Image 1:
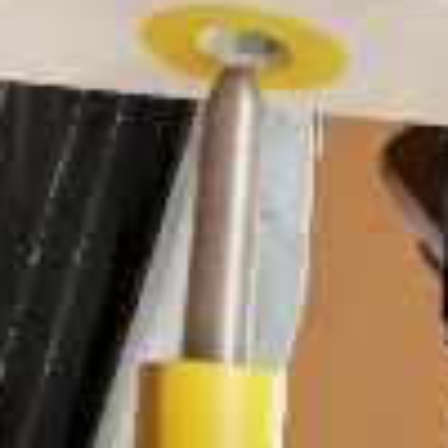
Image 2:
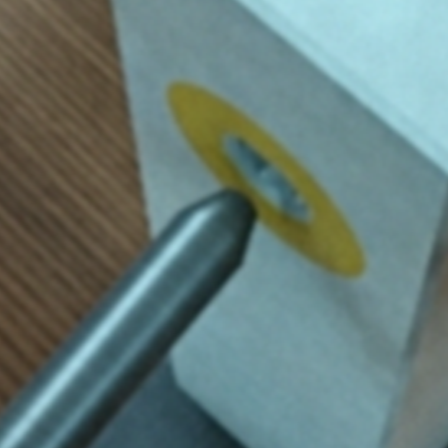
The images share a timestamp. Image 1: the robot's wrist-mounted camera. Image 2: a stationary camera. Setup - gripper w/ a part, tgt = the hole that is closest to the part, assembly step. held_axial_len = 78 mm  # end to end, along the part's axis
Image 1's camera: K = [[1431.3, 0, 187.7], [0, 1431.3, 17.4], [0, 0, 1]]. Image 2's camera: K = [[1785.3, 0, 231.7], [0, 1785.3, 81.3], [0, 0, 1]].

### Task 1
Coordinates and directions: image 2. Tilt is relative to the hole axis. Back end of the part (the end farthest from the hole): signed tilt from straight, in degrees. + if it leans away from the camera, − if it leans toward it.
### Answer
-5°

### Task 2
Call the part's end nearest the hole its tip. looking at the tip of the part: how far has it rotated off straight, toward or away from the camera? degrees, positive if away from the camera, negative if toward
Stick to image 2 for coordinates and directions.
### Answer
+5°

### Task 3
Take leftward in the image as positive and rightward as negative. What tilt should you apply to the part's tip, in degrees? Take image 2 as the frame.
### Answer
-3°
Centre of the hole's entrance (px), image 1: (243, 49)
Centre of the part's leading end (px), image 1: (238, 69)
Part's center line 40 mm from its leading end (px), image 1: (210, 404)
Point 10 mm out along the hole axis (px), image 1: (230, 124)
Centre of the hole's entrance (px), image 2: (263, 179)
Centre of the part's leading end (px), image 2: (243, 200)
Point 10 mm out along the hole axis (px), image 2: (193, 253)
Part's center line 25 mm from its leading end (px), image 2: (72, 398)
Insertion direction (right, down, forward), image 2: [0.67, -0.68, 0.29]
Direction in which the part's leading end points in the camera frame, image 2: [0.62, -0.69, 0.37]
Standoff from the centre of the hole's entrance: 0.29 cm
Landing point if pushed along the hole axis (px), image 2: (262, 179)
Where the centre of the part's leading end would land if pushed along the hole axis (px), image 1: (241, 48)
